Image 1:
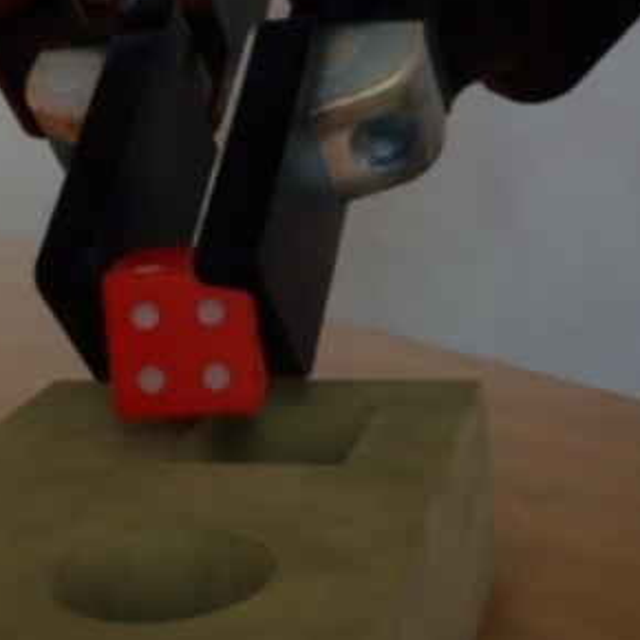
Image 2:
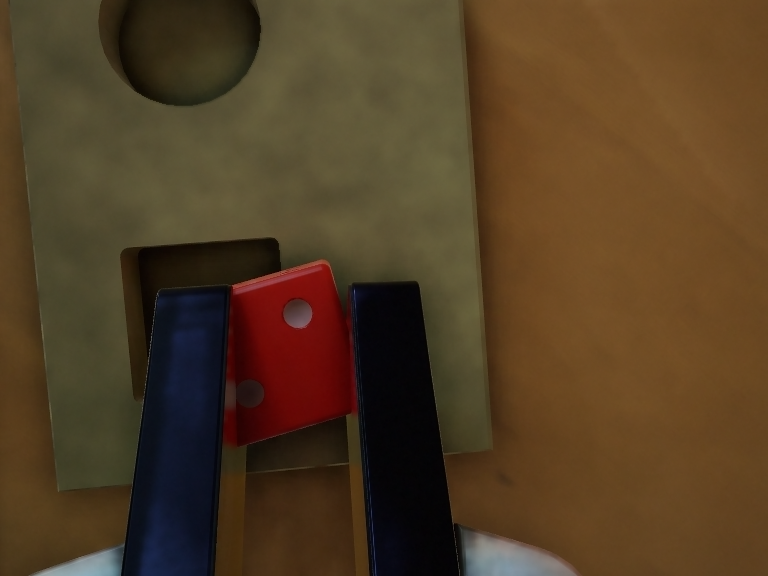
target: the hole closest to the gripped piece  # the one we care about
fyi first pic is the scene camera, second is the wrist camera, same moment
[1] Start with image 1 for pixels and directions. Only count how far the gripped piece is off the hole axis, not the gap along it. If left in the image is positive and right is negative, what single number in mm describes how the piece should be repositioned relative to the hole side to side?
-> -8 mm
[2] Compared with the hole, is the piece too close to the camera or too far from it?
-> Too far
